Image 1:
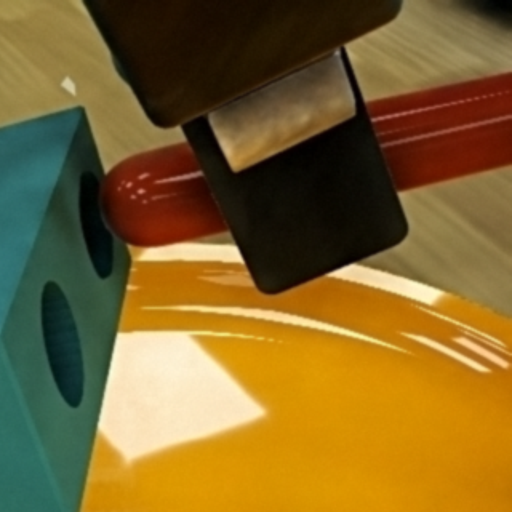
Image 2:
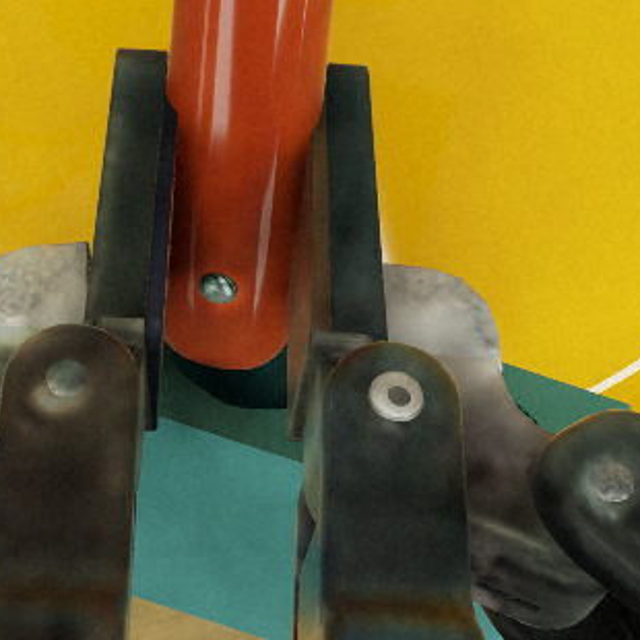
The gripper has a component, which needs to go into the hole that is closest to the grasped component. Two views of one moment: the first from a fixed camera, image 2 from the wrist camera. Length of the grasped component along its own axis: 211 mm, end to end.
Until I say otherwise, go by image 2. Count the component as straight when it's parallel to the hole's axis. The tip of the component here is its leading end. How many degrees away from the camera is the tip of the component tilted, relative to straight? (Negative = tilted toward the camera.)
-4.0°
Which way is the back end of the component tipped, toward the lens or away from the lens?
Away from the lens
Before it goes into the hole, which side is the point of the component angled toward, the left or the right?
It's angled toward the right.
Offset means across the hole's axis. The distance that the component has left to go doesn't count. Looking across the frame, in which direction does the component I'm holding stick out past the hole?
To the left.
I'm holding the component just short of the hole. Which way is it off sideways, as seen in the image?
Left.
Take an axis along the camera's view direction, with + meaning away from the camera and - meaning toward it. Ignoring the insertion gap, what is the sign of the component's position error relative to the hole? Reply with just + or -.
-
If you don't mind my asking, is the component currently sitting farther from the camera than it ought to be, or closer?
closer
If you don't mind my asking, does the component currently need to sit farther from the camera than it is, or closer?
farther
